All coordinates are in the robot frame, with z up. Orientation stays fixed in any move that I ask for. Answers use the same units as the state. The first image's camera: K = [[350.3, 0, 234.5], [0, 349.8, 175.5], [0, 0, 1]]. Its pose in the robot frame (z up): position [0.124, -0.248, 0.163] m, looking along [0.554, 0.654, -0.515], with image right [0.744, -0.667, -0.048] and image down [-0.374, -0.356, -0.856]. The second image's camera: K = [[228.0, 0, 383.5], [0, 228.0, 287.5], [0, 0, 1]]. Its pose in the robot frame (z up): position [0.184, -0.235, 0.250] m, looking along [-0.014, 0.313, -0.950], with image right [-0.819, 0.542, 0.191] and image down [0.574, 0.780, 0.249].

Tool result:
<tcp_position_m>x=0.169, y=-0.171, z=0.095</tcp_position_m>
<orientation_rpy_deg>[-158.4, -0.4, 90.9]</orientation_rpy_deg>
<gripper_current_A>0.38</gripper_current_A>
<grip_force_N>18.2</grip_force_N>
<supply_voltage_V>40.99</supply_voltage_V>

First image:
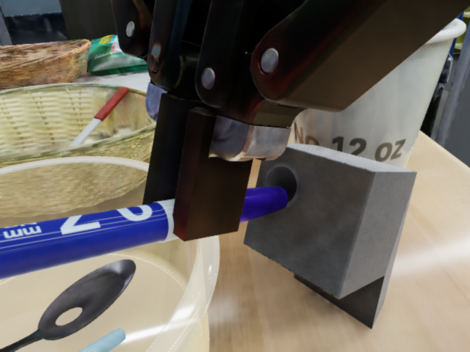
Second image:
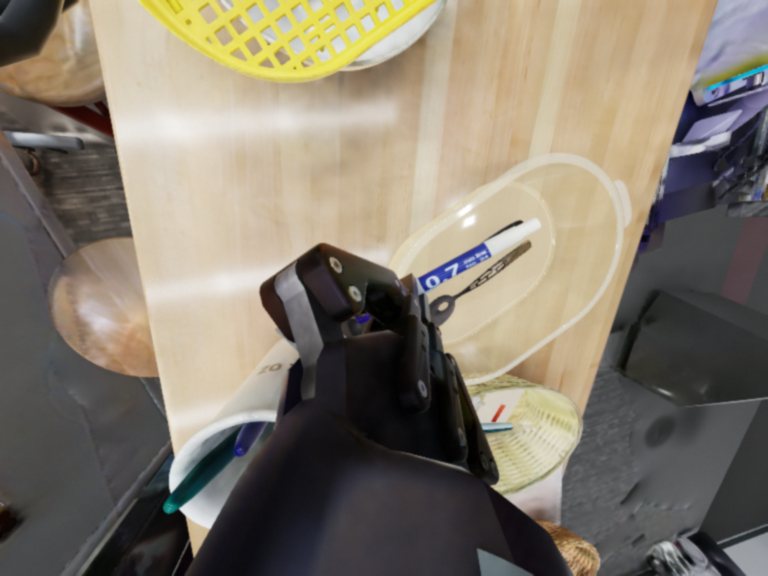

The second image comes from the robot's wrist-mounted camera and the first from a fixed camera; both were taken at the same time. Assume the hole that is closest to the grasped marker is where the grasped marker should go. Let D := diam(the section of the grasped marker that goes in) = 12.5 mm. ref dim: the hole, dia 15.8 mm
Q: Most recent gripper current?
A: 0.38 A
